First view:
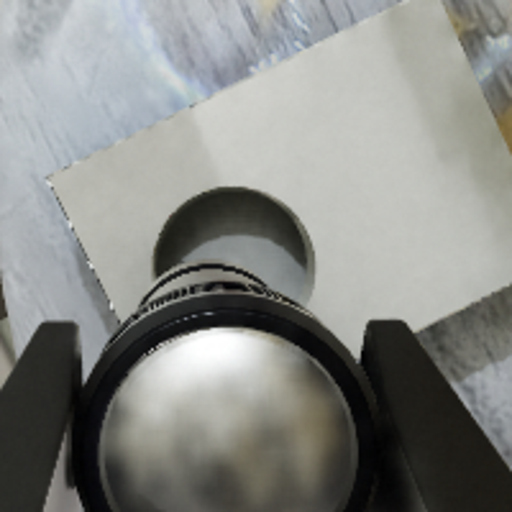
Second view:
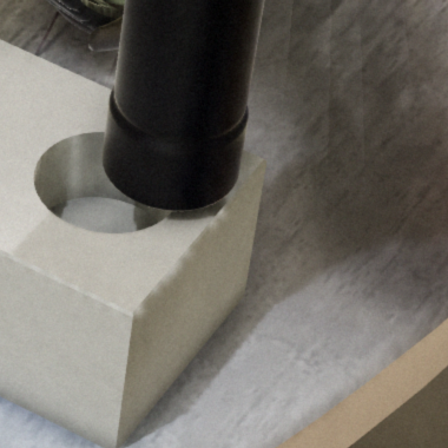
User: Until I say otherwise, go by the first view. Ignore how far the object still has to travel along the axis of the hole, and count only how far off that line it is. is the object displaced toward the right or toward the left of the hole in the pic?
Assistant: toward the left
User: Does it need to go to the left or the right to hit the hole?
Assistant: right
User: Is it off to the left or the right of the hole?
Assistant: left
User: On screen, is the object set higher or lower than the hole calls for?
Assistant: lower
